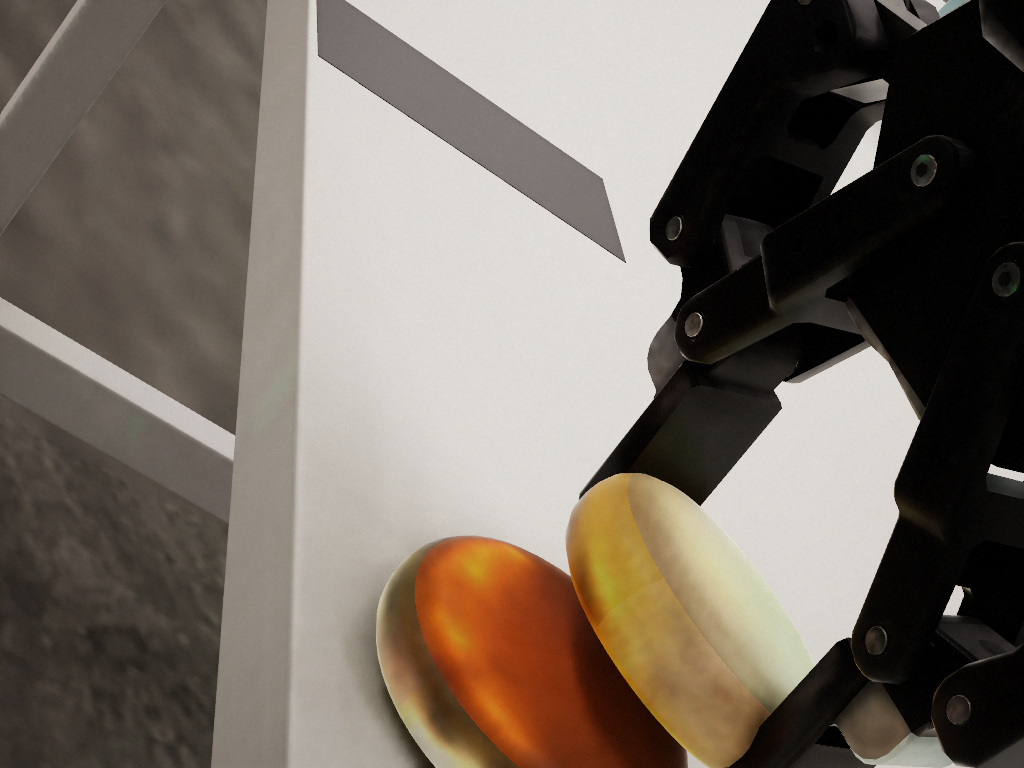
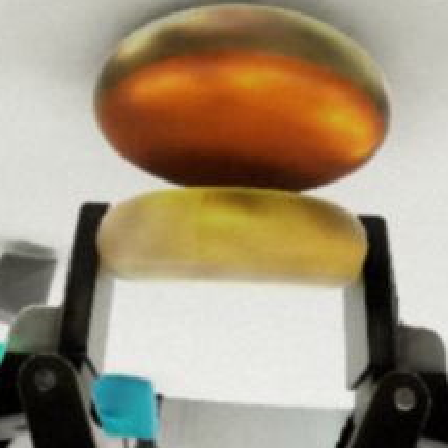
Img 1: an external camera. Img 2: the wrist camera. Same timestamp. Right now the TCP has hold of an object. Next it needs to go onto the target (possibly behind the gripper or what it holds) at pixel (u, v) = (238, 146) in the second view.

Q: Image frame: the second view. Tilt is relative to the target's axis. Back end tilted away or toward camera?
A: away
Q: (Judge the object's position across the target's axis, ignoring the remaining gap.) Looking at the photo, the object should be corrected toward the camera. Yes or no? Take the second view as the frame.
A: Yes
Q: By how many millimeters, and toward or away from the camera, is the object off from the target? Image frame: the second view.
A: 17.0 mm away from the camera.
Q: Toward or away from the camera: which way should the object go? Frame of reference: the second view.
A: Toward the camera
